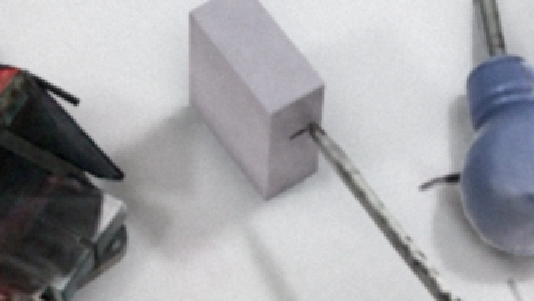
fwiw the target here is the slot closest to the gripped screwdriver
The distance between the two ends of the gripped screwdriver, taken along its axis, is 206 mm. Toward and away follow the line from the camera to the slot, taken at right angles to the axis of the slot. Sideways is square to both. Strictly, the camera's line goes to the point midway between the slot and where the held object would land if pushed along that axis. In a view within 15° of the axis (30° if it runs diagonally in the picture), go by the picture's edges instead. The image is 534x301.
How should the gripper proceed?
Tilt the gripped screwdriver's back end 9° farther from the camera, pivoting on its leading end. Move the gripped screwdriver 3.9 mm left and 1.3 mm farther from the camera. Then guide it straight in.
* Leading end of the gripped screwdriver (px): [309, 123]
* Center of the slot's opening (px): [298, 133]
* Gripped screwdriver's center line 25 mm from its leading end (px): [358, 186]
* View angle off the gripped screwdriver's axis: 58°
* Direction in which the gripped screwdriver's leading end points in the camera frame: [-0.49, -0.67, 0.56]
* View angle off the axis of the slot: 67°
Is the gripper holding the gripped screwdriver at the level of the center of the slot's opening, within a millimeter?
Yes
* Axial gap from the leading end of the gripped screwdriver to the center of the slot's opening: 0.4 mm
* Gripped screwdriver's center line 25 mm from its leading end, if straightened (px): [362, 190]
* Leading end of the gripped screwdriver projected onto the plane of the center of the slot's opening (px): [308, 122]
